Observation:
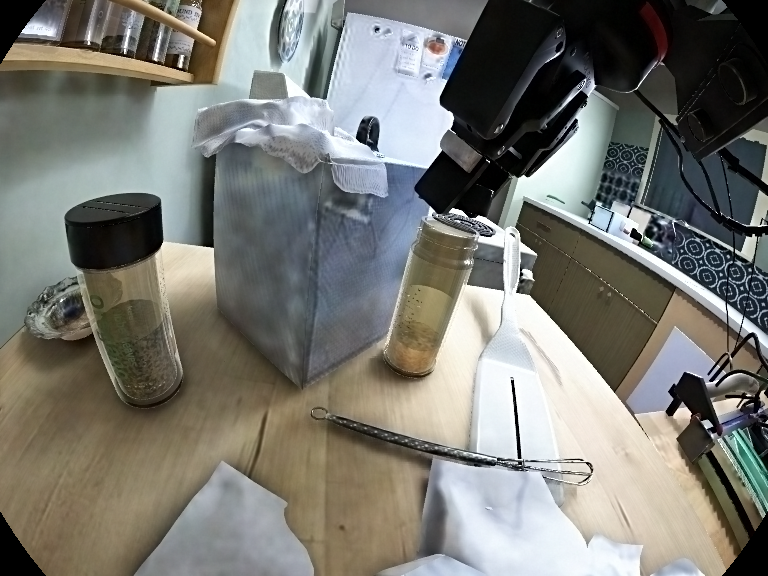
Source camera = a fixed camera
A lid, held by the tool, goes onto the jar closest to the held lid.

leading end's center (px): [453, 207]
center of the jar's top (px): [450, 225]
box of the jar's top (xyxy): [421, 215, 479, 236]
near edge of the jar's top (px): [449, 232]
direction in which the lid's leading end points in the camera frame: [-0.23, 0.92, 0.33]
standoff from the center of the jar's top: 11.6 mm

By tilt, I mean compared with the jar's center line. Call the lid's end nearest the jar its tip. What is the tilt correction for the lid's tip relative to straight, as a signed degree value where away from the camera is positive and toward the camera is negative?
+7°

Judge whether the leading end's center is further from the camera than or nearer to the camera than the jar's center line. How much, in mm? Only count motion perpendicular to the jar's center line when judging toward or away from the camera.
Unclear from this view: somewhere between 12.0 mm nearer and 1.0 mm further. A closer look or another angle would help.
